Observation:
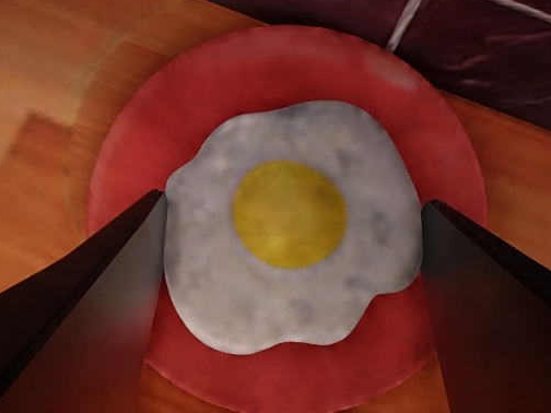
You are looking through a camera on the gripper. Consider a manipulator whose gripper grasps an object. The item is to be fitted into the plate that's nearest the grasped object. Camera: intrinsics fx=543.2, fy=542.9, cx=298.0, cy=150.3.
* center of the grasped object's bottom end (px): (290, 219)
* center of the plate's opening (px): (296, 205)
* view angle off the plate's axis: 10°
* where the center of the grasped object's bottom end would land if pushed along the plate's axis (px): (287, 226)
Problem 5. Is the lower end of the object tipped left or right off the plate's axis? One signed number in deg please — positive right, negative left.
-1
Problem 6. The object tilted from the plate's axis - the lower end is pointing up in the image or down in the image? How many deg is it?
down, 4°
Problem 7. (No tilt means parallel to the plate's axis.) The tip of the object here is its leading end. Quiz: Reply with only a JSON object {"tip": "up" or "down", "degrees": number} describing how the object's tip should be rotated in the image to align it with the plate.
{"tip": "up", "degrees": 4}
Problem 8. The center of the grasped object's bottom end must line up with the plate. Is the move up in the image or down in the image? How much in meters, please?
up, 0.0050 m
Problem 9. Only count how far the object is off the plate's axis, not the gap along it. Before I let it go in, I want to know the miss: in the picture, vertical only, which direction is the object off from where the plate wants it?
Down
